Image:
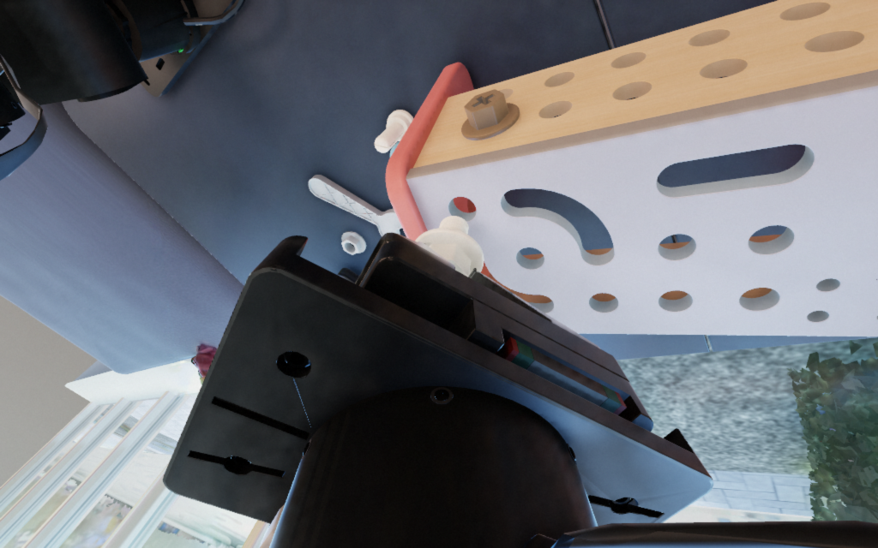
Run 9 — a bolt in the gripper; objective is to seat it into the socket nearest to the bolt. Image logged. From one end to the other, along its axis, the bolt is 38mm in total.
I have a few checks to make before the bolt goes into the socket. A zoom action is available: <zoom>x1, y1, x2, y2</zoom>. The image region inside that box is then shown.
<zoom>400, 170, 500, 270</zoom>
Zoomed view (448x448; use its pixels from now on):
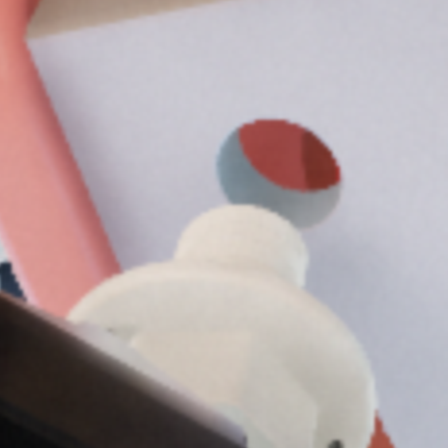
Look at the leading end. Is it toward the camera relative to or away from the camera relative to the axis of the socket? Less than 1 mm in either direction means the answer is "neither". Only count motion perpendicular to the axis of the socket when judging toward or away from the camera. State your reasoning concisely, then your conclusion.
Leading end at [248, 246], socket at [278, 176]
Gap along the axis ≈ 18.3 mm
Pushed straight in, it lands at [291, 159]
Its miss has a component of 20.8 px toward the camera
Scale that way ≈ 6.98 px/mm
Offset = 20.8 / 6.98 = 3.0 mm
Answer: toward
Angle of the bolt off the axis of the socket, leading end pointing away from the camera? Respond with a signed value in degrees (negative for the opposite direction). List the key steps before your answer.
Leading end at [248, 246]
20 mm back along its center line: [223, 360]
If it were straight, that would be at [195, 356]
The difference has a component of 7.1 px toward the camera
At about 7.26 px/mm, that's 7.1 / 7.26 = 1.0 mm
Its tail end leans asin(1.0 / 20) = 3° that way, so its leading end points away from the camera
Answer: 3
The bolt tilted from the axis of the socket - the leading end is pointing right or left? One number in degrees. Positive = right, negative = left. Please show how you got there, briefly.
Leading end at [248, 246]
20 mm back along its center line: [223, 360]
If it were straight, that would be at [195, 356]
The difference has a component of 27.0 px right
At about 9.77 px/mm, that's 27.0 / 9.77 = 2.8 mm
Its tail end leans asin(2.8 / 20) = 8° that way, so its leading end points left
Answer: -8
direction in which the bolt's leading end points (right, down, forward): [0.16, -0.67, 0.72]
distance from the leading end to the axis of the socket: 3.0 mm
